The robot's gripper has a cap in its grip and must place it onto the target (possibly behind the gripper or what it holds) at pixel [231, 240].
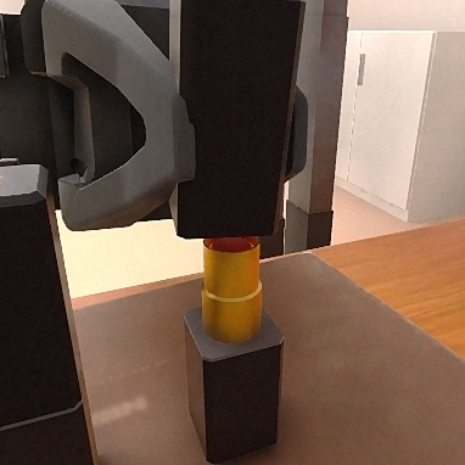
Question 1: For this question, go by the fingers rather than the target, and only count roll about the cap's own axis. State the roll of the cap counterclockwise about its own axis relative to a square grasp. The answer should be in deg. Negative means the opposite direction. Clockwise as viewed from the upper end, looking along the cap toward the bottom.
-7
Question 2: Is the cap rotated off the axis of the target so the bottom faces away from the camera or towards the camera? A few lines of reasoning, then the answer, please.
If it were straight, the cap would be seen about 68° from end-on
It's seen about 65° from end-on
Its upper end leans 68 - 65 = 3° towards the camera, so its bottom points away from the camera
So: away
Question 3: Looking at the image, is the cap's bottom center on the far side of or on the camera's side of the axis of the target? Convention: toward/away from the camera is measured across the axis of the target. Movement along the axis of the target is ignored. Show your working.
Bottom at (220, 215), target at (231, 240)
Gap along the axis ≈ 8.0 mm
Pushed straight on, it lands at (221, 248)
Its miss has a component of 7.5 px towards the camera
Scale that way ≈ 1.94 px/mm
Offset = 7.5 / 1.94 = 3.9 mm
So: camera's side
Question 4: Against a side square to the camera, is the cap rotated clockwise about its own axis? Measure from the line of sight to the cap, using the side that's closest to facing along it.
no
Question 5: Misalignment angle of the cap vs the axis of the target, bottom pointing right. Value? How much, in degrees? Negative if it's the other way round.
-4
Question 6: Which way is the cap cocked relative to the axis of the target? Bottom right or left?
left
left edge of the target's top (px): (202, 241)
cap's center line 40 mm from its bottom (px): (233, 12)
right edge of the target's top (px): (259, 240)
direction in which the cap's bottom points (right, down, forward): [-0.08, 0.90, 0.42]
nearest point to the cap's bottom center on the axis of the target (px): (231, 208)
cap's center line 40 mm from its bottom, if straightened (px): (216, 11)
